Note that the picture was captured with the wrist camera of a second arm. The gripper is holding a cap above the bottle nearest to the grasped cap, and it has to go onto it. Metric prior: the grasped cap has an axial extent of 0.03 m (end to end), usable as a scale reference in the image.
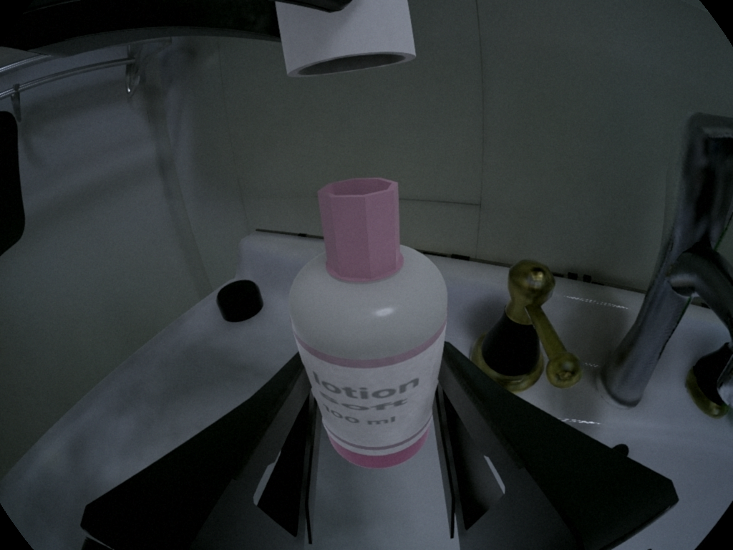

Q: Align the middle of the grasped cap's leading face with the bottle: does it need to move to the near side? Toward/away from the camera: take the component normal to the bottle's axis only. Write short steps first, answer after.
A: Lower end at (351, 64), bottle at (357, 186)
Gap along the axis ≈ 26.3 mm
Pushed straight on, it lands at (362, 195)
Its miss has a component of 9.8 px to the near side
Scale that way ≈ 1.15 px/mm
Offset = 9.8 / 1.15 = 8.5 mm
Answer: no

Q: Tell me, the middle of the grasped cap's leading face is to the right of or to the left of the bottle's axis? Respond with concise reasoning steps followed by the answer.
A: Lower end at (351, 64), bottle at (357, 186)
Gap along the axis ≈ 26.3 mm
Pushed straight on, it lands at (362, 195)
Its miss has a component of 4.4 px right
Scale that way ≈ 4.66 px/mm
Offset = 4.4 / 4.66 = 0.9 mm
Answer: right

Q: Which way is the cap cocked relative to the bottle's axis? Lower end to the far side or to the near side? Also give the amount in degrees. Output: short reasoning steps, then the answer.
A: If it were straight, the cap would be seen about 100° from end-on
It's seen about 98° from end-on
Its tail end leans 100 - 98 = 2° to the near side, so its lower end points to the far side
Answer: far side, 2 degrees

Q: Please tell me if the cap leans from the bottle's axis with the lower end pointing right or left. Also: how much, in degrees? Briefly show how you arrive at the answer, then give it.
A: Lower end at (351, 64)
10 mm back along its center line: (343, 16)
If it were straight, that would be at (347, 17)
The difference has a component of 3.4 px left
At about 5.5 px/mm, that's 3.4 / 5.5 = 0.6 mm
Its tail end leans asin(0.6 / 10) = 3° that way, so its lower end points right
Answer: right, 3 degrees
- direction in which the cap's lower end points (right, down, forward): [0.14, 0.83, 0.54]
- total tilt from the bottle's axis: 4 degrees
